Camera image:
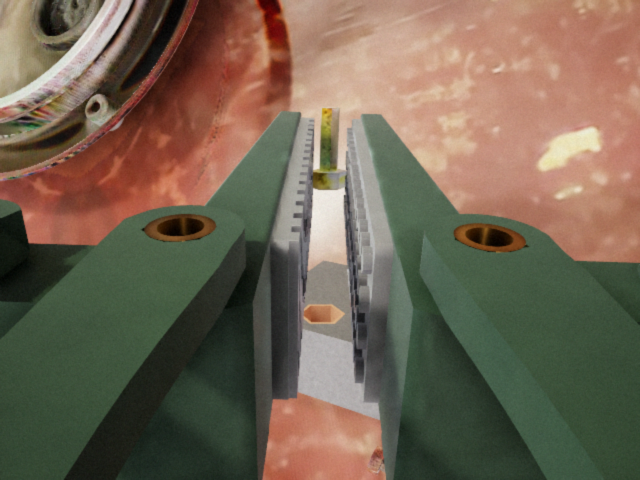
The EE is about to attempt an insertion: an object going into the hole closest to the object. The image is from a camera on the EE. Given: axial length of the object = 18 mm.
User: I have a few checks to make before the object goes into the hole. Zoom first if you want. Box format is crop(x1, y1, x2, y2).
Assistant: crop(130, 40, 440, 350)
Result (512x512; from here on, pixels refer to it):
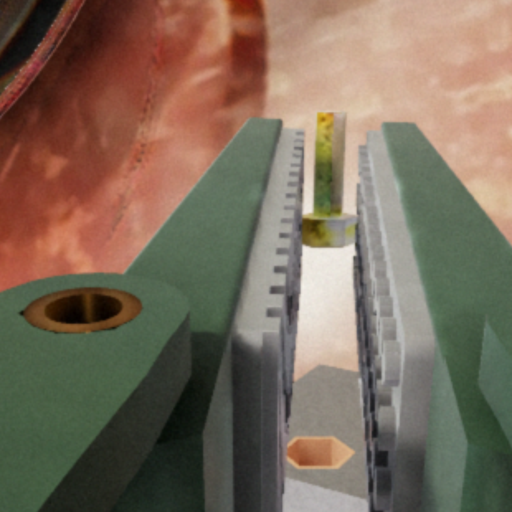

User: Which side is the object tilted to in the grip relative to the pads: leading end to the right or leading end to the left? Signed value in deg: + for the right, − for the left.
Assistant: 2.6

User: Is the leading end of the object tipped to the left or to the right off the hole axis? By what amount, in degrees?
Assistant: 0.2° right

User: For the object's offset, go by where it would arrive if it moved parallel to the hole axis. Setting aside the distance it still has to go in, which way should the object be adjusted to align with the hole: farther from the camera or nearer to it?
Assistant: Farther

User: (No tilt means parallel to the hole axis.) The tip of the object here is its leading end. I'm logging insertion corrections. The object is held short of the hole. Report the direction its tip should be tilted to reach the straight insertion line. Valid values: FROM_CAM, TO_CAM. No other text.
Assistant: FROM_CAM

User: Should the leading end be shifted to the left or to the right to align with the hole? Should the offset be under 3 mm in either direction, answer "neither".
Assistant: neither
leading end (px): (326, 243)
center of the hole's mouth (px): (316, 452)
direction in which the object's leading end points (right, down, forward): [0.02, 0.96, 0.27]
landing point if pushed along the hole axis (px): (328, 462)
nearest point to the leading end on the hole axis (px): (313, 237)
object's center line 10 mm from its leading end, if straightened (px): (326, 170)
